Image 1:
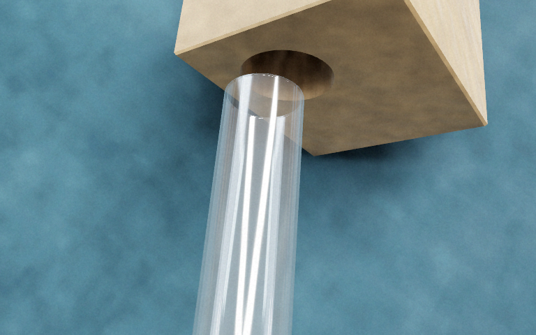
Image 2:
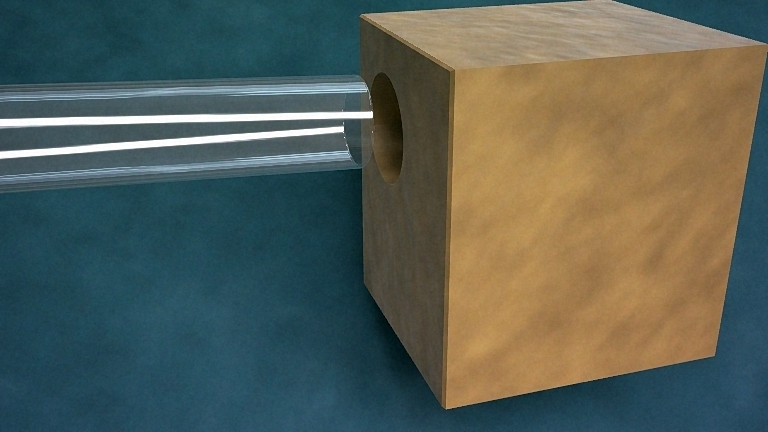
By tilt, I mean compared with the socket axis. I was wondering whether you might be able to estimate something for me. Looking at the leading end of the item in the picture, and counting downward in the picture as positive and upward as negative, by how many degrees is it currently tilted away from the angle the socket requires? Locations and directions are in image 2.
+2°

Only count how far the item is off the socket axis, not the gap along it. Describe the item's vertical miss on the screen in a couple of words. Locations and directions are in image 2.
Too far up

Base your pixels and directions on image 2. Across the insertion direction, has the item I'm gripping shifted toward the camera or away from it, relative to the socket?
It has shifted away from the camera.

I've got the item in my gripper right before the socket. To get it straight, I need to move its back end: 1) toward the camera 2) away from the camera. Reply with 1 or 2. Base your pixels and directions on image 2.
2

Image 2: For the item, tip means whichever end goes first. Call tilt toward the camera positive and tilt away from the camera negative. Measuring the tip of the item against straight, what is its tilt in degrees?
-4°
